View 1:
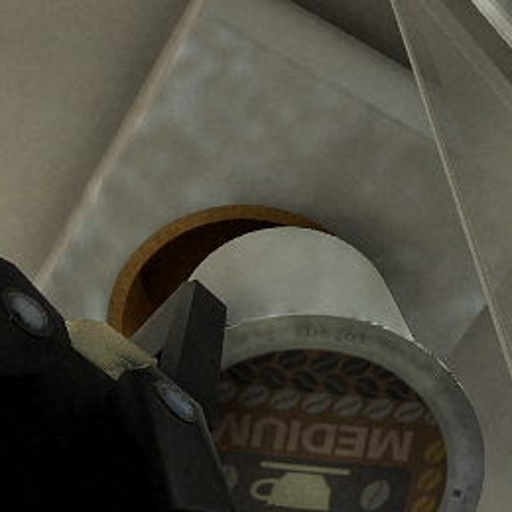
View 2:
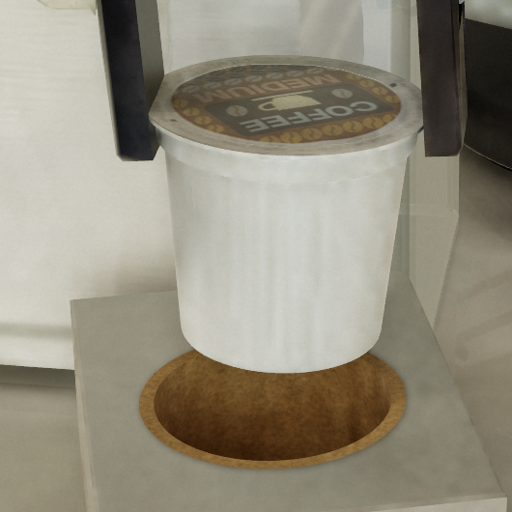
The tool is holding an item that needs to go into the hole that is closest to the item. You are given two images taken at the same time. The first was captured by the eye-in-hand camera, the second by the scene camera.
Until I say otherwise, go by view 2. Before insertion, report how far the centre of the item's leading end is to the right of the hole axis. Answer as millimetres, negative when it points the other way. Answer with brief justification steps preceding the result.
Leading end at [281, 329], hole at [273, 397]
Gap along the axis ≈ 9.1 mm
Pushed straight in, it lands at [282, 372]
Its miss has a component of 9.7 px to the right
Scale that way ≈ 5.44 px/mm
Offset = 9.7 / 5.44 = 1.8 mm
=> 1.8
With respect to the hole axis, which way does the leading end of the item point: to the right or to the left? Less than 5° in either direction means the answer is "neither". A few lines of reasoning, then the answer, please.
Leading end at [281, 329]
30 mm back along its center line: [285, 179]
If it were straight, that would be at [277, 181]
The difference has a component of 7.7 px to the right
At about 5.61 px/mm, that's 7.7 / 5.61 = 1.4 mm
Its back end leans asin(1.4 / 30) = 3° that way, so its leading end points to the left
=> neither
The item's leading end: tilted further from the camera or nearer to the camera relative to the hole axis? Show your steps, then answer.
If it were straight, the item would be seen about 62° from end-on
It's seen about 64° from end-on
Its back end leans 64 - 62 = 2° further from the camera, so its leading end points nearer to the camera
=> Nearer
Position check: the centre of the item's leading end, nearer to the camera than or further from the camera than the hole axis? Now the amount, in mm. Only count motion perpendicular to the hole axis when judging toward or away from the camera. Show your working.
View 2: leading end at [281, 329], hole at [273, 397]
View 1: leading end at [284, 324], hole at [245, 331]
Let g be the gap along the axis, d the offset away from view 2's camera, and s the offset to the right in view 2
s ≈ 1.8 mm
In view 2 it looks 12.4 mm out along the axis: 0.86 g + 0.5 d = 12.4
In view 1 it looks -1.5 mm out along the axis: 0.48 g - 0.74 d + 0.48 s = -1.5
Solving: g = 9.1 mm, d = 9.1 mm
=> Further, 9.1 mm
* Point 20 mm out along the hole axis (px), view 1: [241, 389]
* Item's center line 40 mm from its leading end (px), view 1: [299, 459]
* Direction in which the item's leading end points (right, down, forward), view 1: [-0.10, -0.41, 0.91]
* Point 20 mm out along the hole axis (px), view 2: [270, 300]
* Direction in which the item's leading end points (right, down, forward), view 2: [-0.05, 0.92, 0.39]
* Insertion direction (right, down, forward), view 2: [0.00, 0.91, 0.42]
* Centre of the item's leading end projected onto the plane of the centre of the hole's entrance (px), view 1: [285, 299]
